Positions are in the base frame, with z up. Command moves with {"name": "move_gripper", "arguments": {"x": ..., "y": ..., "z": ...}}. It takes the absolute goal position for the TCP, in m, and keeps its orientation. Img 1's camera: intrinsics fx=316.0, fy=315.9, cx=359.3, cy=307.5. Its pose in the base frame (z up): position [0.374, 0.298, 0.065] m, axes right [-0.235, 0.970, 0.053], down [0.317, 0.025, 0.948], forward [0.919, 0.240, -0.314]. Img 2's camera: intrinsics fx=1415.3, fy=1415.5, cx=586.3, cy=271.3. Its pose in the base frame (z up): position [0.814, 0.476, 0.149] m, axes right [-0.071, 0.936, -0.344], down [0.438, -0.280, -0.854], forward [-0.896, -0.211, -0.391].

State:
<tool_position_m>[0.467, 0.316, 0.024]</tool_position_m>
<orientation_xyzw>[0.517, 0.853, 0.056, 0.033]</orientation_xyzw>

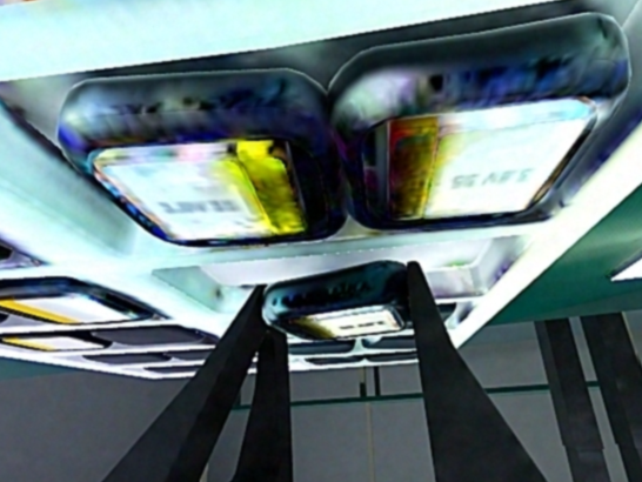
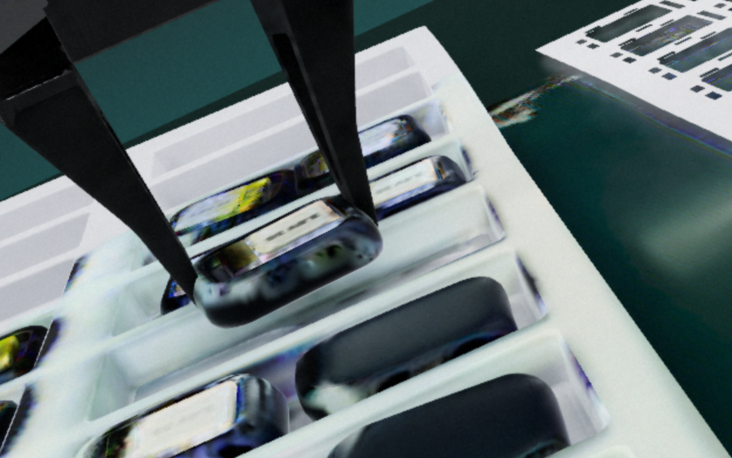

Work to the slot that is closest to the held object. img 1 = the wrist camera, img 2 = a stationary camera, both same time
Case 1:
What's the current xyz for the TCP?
[0.467, 0.316, 0.024]

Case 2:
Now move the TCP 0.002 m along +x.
{"name": "move_gripper", "arguments": {"x": 0.469, "y": 0.316, "z": 0.024}}

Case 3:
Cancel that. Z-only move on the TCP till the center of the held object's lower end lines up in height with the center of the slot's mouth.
{"name": "move_gripper", "arguments": {"x": 0.467, "y": 0.316, "z": 0.021}}
